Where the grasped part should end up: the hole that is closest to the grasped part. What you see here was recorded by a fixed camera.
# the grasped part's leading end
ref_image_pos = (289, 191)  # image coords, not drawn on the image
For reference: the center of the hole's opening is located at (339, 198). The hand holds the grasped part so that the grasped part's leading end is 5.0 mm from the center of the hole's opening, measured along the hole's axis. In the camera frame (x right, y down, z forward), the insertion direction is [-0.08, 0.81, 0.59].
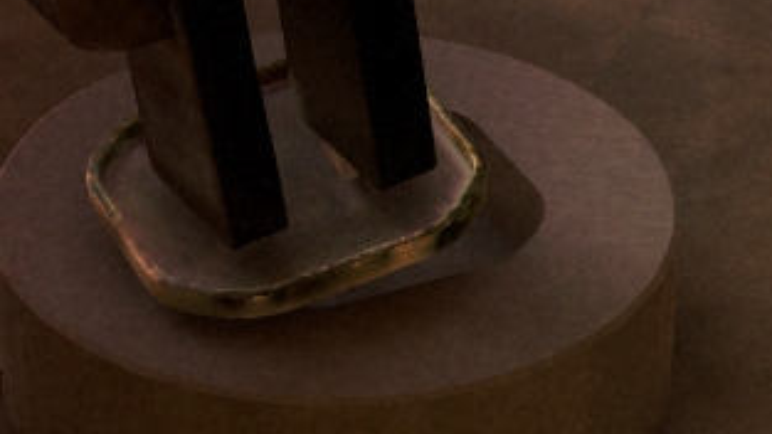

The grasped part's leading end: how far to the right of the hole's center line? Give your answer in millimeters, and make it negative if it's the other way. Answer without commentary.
-5.5

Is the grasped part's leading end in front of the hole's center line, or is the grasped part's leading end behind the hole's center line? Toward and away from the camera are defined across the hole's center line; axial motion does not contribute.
in front

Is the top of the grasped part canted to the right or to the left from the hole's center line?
left

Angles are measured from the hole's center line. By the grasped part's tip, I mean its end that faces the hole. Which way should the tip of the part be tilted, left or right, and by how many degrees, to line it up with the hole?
Left, 5 degrees

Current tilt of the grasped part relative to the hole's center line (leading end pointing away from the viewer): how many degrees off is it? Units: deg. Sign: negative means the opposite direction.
8
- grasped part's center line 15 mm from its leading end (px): (276, 85)
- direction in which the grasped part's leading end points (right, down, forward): [-0.02, 0.71, 0.70]
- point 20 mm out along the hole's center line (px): (338, 44)
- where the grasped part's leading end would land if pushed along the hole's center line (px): (290, 229)
